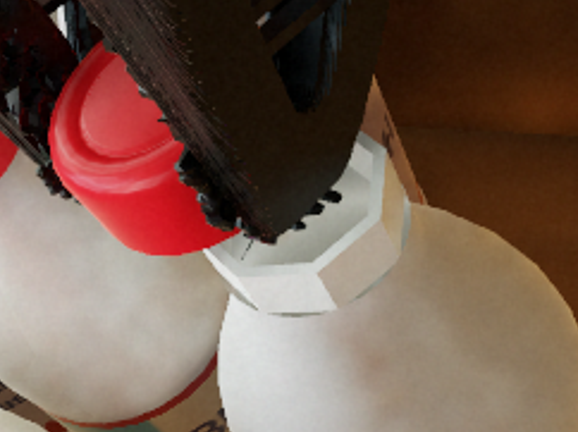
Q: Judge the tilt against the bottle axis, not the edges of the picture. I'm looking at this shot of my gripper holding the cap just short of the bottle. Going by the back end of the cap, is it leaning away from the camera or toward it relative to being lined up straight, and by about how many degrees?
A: Away from the camera, 8.3°

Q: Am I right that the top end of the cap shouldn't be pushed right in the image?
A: No

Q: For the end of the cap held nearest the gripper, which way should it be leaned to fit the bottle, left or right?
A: right

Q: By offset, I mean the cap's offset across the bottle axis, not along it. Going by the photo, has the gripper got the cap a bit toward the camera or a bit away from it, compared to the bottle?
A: A bit away from the camera, 10 mm.

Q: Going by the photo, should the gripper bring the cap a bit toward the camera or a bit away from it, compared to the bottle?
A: A bit toward the camera, 10 mm.

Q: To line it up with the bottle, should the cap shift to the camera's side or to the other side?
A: the camera's side

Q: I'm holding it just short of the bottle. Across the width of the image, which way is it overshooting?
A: To the left.

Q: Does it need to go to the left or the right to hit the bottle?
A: right
